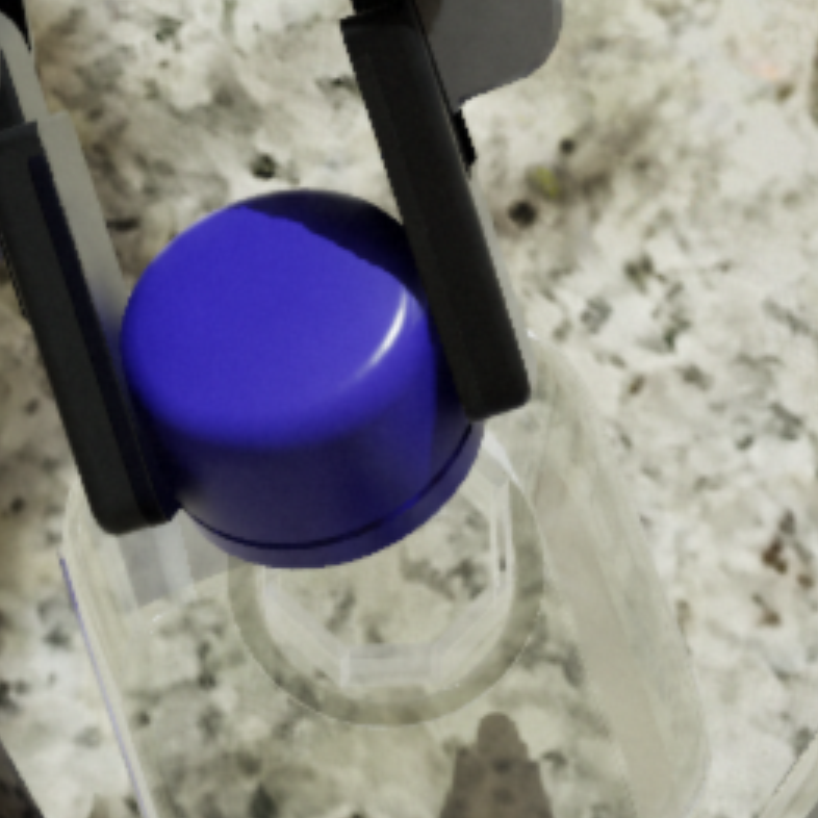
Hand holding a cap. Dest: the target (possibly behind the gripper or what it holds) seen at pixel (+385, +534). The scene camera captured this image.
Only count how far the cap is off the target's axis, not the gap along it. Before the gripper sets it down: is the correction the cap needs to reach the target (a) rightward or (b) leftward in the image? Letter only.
a
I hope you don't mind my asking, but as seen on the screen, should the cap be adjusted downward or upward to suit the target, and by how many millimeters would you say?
Downward, 8 mm
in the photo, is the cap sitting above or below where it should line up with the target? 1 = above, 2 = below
1
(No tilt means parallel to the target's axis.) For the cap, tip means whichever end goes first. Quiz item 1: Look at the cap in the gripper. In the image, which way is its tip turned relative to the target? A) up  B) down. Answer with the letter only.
B
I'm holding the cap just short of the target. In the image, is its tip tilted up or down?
Down
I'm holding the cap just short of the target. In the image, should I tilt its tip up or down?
Up
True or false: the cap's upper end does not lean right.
true
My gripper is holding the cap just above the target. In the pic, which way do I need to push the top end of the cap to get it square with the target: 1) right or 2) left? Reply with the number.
1
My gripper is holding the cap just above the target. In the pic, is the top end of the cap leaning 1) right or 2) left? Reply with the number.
2
